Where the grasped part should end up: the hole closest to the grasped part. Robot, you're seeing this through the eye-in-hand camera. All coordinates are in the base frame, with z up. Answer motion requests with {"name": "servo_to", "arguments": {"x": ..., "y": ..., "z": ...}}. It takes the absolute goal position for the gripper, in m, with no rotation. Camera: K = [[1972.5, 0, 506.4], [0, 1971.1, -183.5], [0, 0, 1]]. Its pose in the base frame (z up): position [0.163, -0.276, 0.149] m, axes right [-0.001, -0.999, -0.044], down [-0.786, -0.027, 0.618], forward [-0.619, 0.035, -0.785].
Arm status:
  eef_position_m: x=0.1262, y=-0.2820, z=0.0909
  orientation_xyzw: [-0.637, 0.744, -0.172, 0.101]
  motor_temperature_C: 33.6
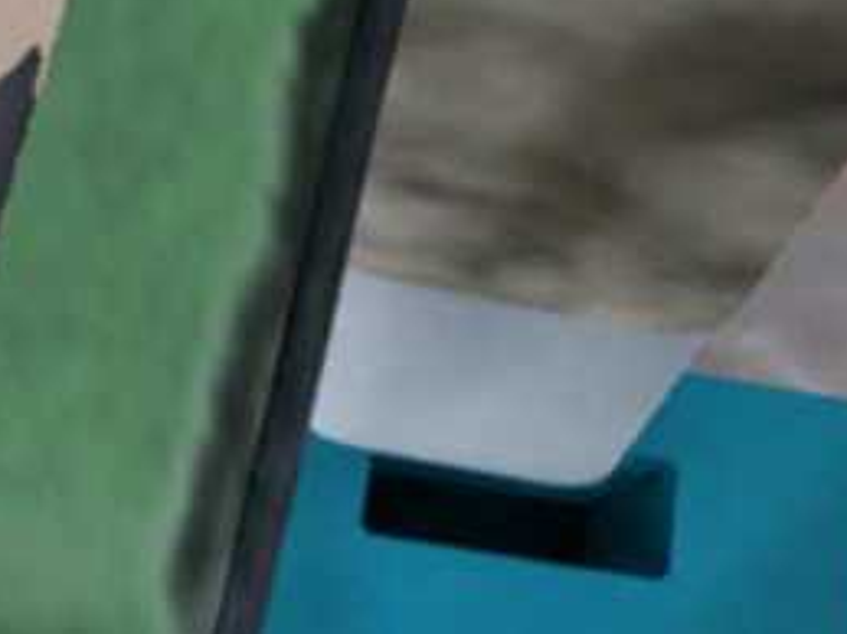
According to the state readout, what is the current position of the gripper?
x=0.1262, y=-0.2820, z=0.0909
